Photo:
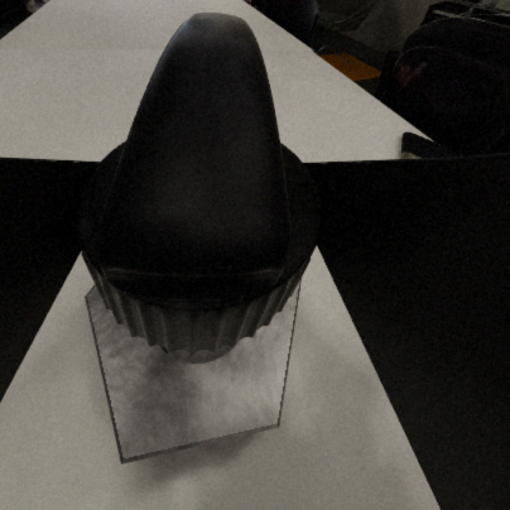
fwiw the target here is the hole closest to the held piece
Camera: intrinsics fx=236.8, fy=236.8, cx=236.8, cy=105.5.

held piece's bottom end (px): (205, 221)
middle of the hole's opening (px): (202, 283)
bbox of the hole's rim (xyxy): [144, 229, 256, 363]
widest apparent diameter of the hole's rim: 135 px
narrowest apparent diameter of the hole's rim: 111 px
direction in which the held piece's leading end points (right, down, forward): [-0.10, 0.89, 0.44]
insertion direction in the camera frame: [-0.13, 0.81, 0.57]
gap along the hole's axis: 102.8 mm
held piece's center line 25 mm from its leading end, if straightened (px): (210, 175)
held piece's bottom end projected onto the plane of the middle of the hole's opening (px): (195, 313)

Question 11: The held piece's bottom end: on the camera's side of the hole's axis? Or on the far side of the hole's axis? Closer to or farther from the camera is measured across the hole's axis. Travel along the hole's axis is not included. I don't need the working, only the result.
camera's side

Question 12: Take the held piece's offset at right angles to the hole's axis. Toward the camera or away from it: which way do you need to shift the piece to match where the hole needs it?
Away

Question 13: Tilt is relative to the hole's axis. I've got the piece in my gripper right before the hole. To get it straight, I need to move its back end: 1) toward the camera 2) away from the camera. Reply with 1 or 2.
1

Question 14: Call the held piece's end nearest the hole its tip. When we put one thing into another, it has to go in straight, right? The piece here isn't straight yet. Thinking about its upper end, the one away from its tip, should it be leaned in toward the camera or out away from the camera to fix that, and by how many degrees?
In toward the camera, 8 degrees.
